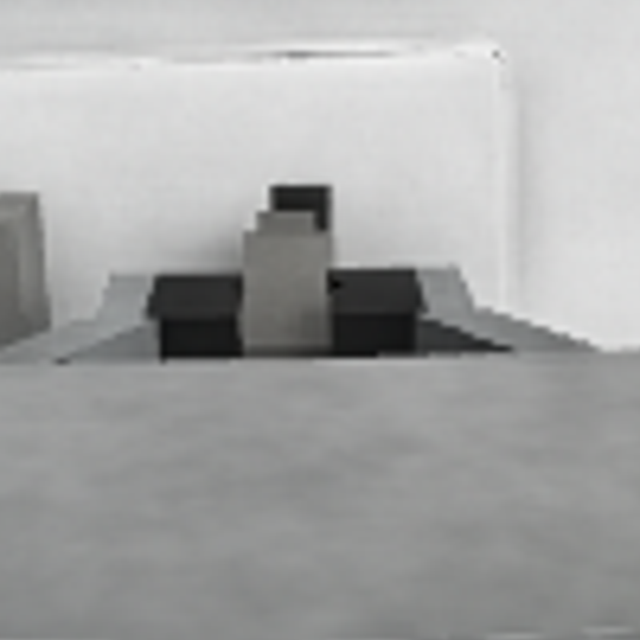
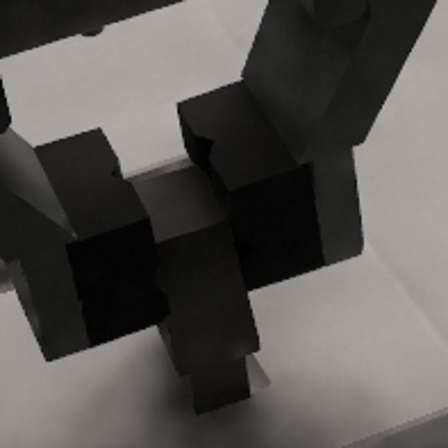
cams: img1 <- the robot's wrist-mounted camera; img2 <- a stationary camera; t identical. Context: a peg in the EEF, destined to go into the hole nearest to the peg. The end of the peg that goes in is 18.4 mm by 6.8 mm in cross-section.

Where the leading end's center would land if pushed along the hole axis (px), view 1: (285, 276)
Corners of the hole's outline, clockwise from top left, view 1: (269, 185), (331, 182), (336, 337), (275, 339)
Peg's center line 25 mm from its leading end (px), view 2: (175, 207)
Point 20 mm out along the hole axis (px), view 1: (307, 308)

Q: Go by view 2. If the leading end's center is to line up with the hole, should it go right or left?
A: Right

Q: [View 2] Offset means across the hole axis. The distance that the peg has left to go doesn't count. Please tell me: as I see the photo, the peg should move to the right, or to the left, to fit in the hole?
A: To the right

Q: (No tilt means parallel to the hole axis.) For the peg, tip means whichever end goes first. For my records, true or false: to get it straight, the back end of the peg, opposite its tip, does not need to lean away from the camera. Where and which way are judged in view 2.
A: False

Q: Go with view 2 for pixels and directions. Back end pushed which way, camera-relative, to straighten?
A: Away from the camera.
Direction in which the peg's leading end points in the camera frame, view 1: [-0.01, -0.35, 0.94]
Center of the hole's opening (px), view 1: (303, 262)

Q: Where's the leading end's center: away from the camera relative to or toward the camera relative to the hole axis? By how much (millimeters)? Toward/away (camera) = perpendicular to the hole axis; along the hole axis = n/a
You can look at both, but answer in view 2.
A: Toward, 2 mm
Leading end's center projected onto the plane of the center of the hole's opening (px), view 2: (201, 362)
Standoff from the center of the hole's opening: 2 mm

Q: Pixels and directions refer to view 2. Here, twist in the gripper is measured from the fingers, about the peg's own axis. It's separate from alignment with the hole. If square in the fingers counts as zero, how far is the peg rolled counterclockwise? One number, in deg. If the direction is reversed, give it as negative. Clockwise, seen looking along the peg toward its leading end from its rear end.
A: -2
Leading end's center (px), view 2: (199, 350)

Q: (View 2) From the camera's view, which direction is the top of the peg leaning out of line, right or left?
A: Right

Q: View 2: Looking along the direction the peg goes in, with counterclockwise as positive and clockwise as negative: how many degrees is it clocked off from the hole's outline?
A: -3°
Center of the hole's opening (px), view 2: (213, 348)
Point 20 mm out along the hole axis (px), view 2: (187, 217)
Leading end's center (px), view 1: (285, 281)

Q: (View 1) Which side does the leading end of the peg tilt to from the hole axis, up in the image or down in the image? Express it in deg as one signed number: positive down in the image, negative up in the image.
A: -10
